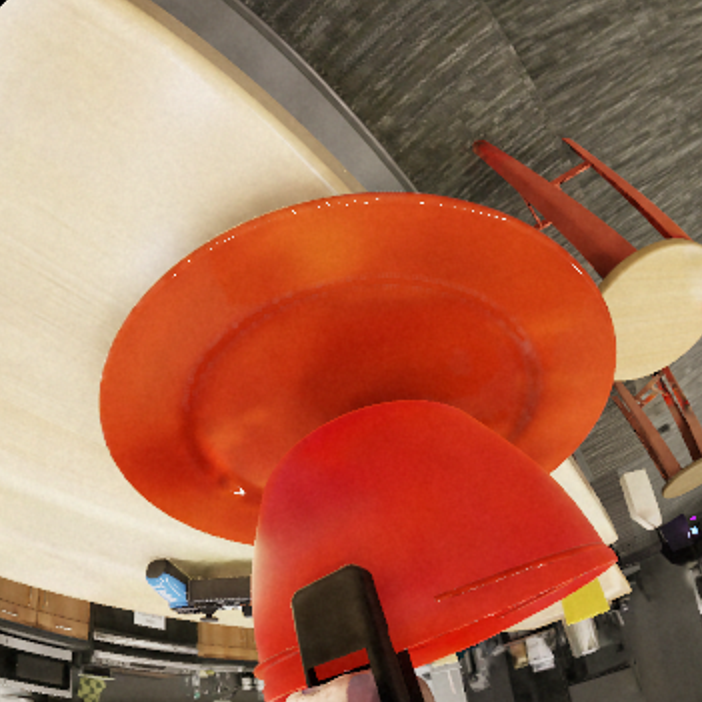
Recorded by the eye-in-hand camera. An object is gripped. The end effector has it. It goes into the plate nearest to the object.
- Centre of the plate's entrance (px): [369, 458]
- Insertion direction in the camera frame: [-0.18, -0.82, 0.55]
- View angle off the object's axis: 61 degrees
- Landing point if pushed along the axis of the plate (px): [372, 442]

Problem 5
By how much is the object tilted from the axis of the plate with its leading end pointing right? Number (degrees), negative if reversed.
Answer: -9

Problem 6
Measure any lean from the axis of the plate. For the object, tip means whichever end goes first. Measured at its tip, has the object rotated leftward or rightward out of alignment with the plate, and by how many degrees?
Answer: Leftward, 9°
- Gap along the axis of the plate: 17 mm
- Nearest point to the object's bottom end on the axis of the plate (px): [374, 487]

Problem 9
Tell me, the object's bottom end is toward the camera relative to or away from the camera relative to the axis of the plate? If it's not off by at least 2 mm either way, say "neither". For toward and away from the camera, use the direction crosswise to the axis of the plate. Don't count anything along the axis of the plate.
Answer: Toward

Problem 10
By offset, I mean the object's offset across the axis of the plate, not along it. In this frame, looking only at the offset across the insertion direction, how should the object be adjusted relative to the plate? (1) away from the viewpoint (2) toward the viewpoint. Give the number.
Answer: 1
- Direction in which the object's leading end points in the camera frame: [-0.34, -0.77, 0.53]
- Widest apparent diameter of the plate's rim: 498 px
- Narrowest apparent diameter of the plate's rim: 325 px
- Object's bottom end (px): [378, 473]
